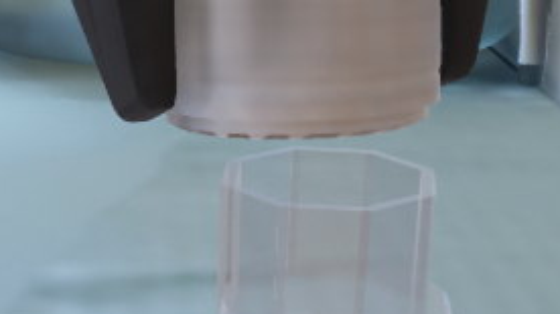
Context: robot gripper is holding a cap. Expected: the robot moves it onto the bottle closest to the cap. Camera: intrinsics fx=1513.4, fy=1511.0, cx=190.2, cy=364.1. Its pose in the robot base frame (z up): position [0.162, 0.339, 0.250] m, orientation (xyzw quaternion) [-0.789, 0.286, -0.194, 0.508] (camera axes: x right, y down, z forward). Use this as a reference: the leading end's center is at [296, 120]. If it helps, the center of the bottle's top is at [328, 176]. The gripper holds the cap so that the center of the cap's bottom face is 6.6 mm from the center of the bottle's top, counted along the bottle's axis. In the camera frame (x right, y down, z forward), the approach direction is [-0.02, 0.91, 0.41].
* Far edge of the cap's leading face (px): [299, 103]
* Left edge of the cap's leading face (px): [167, 122]
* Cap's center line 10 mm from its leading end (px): [295, 22]
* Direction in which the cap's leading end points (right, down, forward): [0.03, 0.95, 0.30]
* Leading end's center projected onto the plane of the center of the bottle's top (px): [293, 181]
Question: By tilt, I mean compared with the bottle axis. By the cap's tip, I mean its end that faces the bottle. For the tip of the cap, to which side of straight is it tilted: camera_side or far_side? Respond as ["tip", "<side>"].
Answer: ["tip", "camera_side"]
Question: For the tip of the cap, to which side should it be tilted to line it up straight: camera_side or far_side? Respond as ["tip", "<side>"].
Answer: ["tip", "far_side"]
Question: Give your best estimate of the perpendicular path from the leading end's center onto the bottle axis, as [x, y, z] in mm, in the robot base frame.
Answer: [4.1, -1.1, 0.0]
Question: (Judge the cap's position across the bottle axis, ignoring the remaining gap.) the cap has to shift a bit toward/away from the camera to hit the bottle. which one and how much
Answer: away, 2.1 mm
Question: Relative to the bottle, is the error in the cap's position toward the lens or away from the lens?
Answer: Toward the lens
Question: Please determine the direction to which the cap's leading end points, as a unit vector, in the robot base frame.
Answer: [-0.04, -0.12, -0.99]
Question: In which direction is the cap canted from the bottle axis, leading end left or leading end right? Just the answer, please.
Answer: Right
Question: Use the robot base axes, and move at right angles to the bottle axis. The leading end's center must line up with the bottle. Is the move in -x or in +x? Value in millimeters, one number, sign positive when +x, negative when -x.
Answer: 4.1
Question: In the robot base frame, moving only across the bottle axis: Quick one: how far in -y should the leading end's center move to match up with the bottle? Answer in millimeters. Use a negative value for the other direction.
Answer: 1.1
